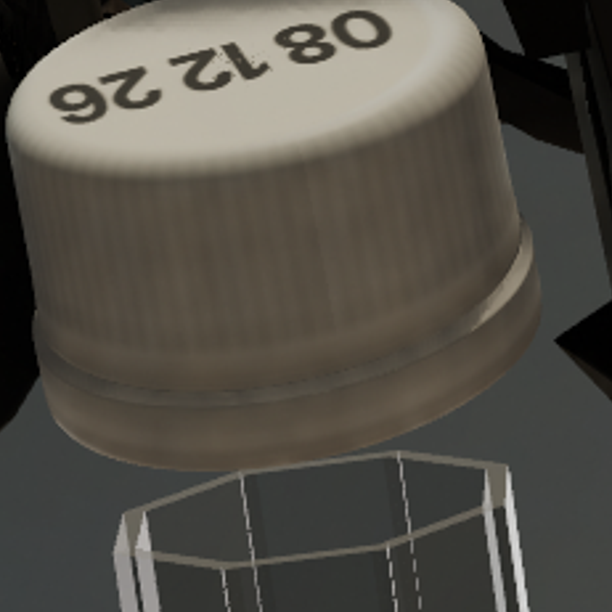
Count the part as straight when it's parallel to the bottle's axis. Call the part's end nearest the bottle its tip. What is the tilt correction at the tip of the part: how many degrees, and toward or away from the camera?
11° toward the camera
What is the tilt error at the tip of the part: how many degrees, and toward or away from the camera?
11° away from the camera
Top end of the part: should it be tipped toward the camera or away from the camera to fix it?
away
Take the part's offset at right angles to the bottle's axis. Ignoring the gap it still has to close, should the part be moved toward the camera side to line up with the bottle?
Yes
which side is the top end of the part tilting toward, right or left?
left
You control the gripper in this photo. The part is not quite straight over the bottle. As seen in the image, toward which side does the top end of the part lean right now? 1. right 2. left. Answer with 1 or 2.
2
